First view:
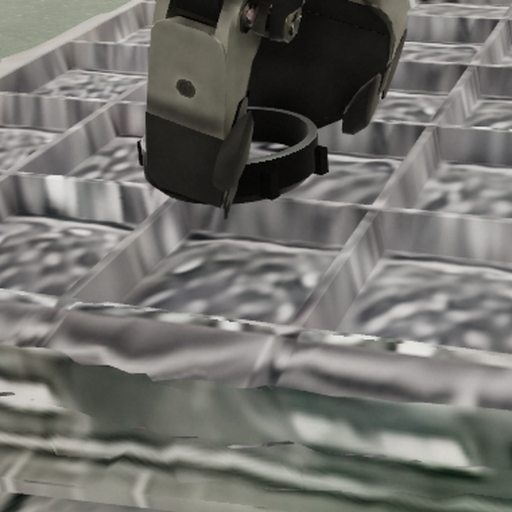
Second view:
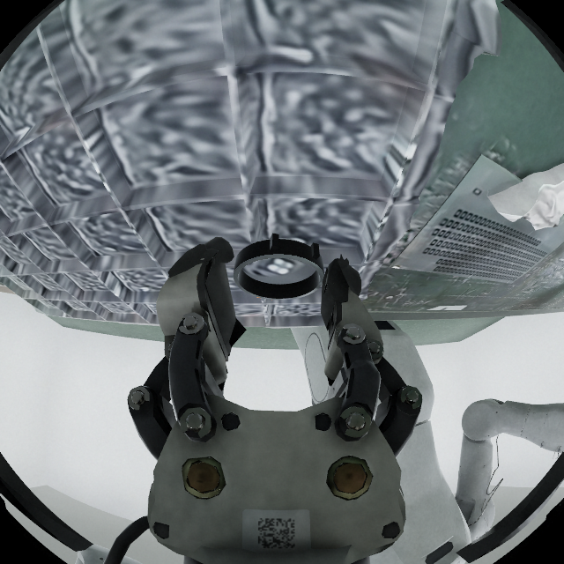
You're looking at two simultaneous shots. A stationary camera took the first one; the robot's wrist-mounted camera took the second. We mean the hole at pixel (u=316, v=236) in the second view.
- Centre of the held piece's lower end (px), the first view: [233, 175]
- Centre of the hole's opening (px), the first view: [231, 250]
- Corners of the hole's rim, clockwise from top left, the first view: [71, 298], [185, 192], [369, 209], [289, 325]
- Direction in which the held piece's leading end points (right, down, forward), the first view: [0.04, 0.93, 0.36]
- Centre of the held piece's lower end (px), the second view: [279, 261]
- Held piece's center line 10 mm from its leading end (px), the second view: [278, 277]
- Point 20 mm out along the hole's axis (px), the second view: [319, 266]
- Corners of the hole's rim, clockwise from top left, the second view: [250, 198], [387, 201], [361, 264], [259, 264]
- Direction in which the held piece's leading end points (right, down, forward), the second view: [0.01, -0.88, 0.48]
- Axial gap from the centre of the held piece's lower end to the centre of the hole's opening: 12.2 mm
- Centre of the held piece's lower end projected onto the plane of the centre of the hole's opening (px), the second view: [279, 244]
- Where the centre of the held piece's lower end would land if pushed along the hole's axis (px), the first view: [236, 216]
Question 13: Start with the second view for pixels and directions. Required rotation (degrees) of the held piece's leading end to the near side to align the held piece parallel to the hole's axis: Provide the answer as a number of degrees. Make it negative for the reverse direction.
-1
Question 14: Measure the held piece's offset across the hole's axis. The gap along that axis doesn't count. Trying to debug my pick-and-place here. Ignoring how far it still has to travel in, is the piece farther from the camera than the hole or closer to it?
Farther
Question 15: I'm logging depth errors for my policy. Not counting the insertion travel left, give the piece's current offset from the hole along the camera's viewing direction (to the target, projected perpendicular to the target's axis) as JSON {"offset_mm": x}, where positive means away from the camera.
{"offset_mm": 5.3}
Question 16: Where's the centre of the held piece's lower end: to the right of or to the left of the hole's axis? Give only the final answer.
Left
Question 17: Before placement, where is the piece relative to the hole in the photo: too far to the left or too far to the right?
It's too far to the left.
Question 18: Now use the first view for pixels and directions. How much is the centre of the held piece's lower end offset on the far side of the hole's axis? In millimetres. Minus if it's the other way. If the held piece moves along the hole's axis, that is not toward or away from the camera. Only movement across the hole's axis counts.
21.4
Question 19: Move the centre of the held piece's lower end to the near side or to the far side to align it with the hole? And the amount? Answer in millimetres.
21.4 mm to the near side
